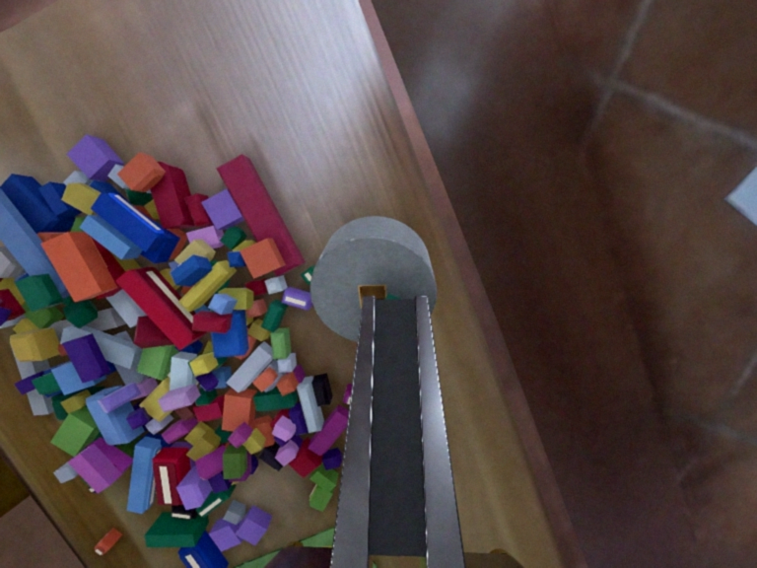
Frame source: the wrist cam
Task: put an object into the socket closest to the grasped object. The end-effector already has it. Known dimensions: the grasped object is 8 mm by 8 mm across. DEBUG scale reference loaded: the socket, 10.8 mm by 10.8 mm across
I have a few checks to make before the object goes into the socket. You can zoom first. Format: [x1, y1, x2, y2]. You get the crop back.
[330, 260, 430, 360]
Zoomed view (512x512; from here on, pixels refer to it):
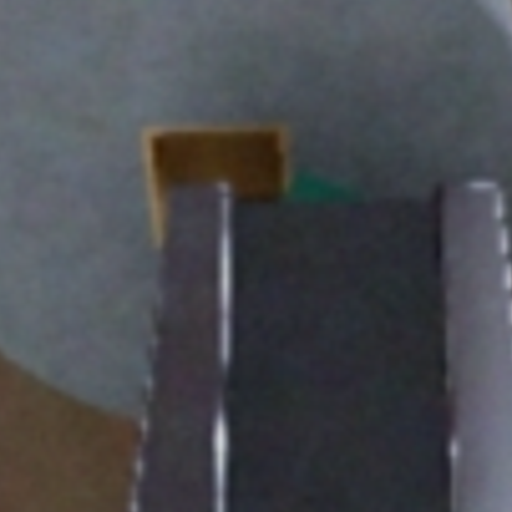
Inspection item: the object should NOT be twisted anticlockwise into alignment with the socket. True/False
False
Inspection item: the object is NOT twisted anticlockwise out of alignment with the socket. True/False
True
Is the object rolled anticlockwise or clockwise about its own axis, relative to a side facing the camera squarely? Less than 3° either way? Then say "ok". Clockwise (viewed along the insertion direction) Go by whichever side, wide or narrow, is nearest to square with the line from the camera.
clockwise
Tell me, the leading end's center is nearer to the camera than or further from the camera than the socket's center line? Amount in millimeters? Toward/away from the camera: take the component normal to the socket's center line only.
further, 2 mm
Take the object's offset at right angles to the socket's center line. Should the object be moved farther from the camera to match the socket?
No
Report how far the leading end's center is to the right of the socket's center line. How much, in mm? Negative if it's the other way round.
9
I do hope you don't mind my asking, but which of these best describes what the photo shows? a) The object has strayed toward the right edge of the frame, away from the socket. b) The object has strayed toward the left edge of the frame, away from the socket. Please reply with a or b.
a
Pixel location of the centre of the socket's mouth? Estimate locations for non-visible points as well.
[219, 187]
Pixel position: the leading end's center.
[320, 223]
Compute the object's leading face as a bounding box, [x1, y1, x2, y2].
[257, 169, 384, 275]
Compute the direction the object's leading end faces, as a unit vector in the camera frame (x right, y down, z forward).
[0.03, -0.50, 0.87]
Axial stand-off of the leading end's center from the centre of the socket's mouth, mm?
2 mm
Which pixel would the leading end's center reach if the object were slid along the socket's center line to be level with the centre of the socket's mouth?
[320, 208]
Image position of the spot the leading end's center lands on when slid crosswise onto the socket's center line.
[217, 202]
